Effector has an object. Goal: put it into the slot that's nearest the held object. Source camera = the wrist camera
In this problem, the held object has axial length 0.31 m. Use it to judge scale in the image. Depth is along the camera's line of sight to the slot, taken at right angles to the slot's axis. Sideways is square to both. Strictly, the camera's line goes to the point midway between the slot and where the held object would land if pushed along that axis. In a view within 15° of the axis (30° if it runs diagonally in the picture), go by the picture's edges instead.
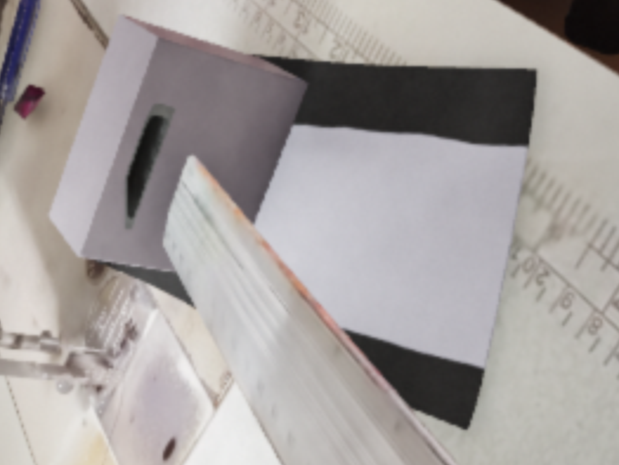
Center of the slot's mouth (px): (141, 167)
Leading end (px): (176, 199)
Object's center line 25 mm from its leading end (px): (194, 227)
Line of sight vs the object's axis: 21°
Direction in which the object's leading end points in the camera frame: [-0.25, -0.14, 0.96]
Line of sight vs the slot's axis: 32°
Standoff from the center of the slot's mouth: 12 mm
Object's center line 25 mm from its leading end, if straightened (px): (214, 234)
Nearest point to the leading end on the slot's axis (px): (157, 182)
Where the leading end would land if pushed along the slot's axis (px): (160, 184)
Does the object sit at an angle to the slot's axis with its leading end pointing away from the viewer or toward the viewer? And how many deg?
Away, 14°
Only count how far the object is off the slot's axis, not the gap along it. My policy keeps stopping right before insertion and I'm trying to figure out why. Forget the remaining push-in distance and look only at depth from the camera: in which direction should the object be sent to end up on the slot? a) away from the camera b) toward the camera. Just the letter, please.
b
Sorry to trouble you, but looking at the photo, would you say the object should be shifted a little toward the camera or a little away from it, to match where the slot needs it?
toward
